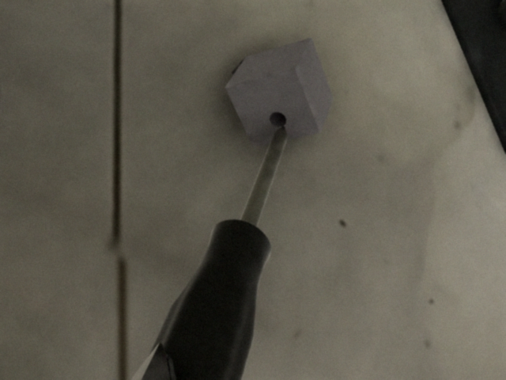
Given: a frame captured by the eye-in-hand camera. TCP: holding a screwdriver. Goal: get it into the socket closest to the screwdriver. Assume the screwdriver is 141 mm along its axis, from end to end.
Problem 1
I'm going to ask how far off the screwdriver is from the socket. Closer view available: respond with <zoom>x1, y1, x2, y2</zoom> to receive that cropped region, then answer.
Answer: <zoom>230, 80, 330, 180</zoom>
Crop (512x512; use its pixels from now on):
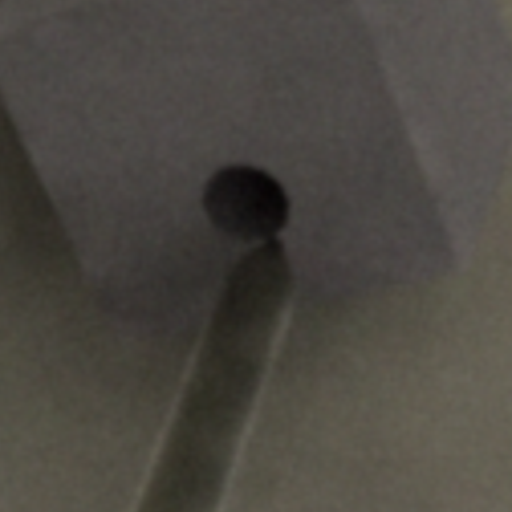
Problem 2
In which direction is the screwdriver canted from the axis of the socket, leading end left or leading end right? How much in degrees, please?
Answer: 2° left
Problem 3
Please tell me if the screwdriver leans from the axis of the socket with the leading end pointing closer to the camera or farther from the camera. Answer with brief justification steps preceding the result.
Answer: If it were straight, the screwdriver would be seen about 35° from end-on
It's seen about 31° from end-on
Its rear end leans 35 - 31 = 4° closer to the camera, so its leading end points farther from the camera
Final answer: Farther
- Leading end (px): (275, 244)
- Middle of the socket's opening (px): (245, 204)
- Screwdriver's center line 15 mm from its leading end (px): (233, 356)
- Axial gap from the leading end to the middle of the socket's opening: 3.0 mm
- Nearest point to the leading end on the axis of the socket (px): (235, 226)
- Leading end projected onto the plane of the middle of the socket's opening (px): (285, 222)
